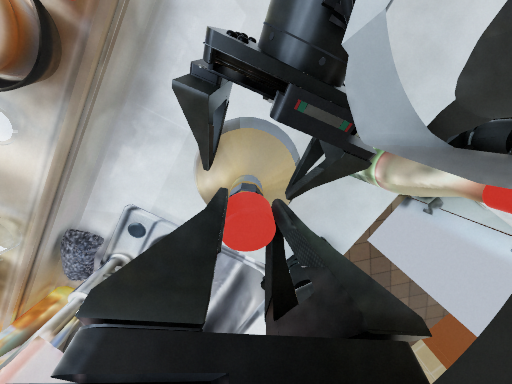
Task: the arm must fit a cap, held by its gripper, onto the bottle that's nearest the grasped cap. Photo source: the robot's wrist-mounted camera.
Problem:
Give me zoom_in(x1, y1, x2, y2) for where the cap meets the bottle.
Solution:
zoom_in(190, 150, 290, 250)
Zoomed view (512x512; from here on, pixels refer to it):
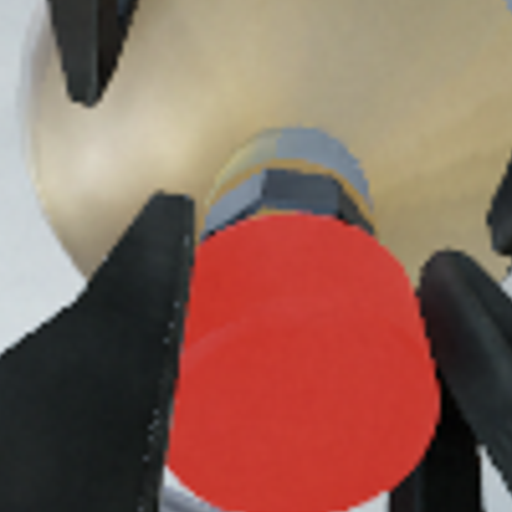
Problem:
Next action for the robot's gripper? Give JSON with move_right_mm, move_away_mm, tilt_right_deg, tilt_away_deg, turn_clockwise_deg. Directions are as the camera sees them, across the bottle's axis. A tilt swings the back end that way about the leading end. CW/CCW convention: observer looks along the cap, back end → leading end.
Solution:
{"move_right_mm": -0.6, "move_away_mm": -0.2, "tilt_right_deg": -3, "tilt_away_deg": -14, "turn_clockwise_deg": 0}
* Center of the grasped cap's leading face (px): (289, 314)
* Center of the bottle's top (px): (286, 289)
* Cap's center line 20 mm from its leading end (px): (295, 428)
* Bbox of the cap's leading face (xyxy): [163, 207, 412, 406]
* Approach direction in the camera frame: [-0.03, -0.30, 0.95]
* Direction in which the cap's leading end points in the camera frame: [-0.08, -0.52, 0.85]
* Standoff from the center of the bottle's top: 7.7 mm
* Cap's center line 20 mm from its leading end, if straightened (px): (286, 391)
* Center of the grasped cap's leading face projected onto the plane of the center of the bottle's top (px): (290, 291)
